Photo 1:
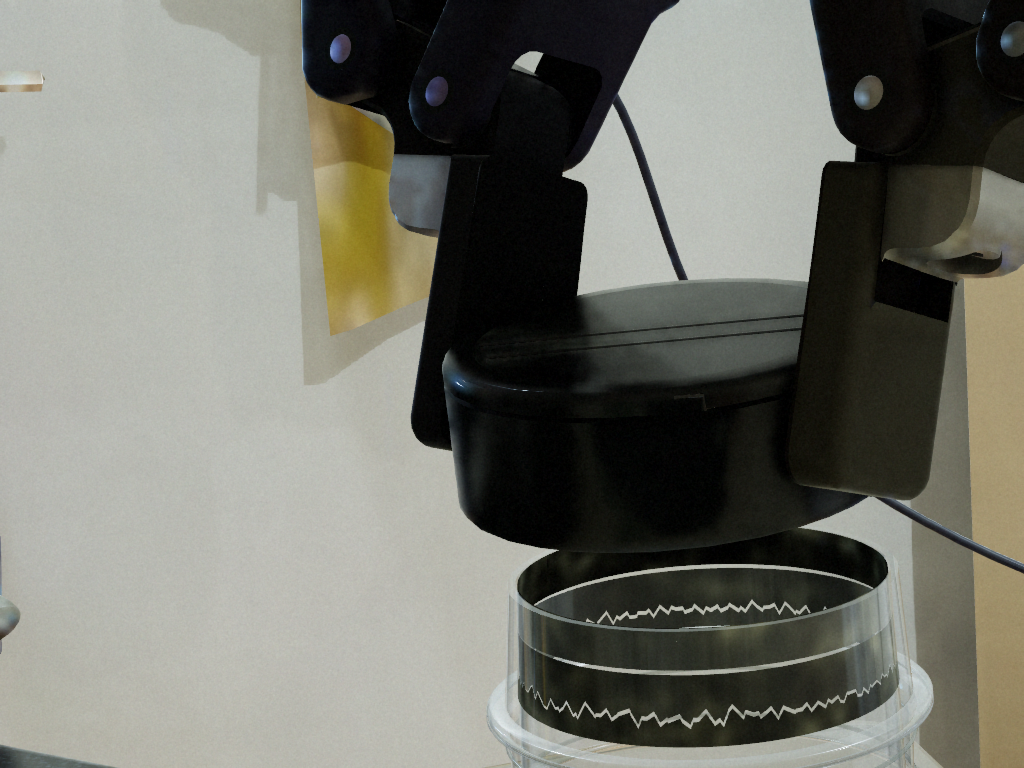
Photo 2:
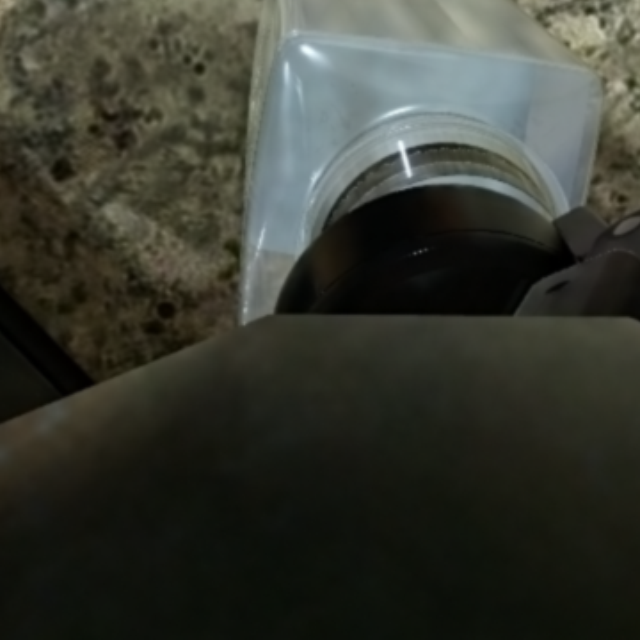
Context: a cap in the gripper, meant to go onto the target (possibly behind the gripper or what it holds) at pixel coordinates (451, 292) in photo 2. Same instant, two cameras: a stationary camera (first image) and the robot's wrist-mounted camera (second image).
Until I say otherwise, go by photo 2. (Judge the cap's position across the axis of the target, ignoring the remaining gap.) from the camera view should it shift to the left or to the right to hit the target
to the right
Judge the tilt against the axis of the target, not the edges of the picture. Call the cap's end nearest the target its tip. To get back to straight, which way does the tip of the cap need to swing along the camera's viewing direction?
Away from the camera
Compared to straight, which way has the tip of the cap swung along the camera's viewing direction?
Toward the camera
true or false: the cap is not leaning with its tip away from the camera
true
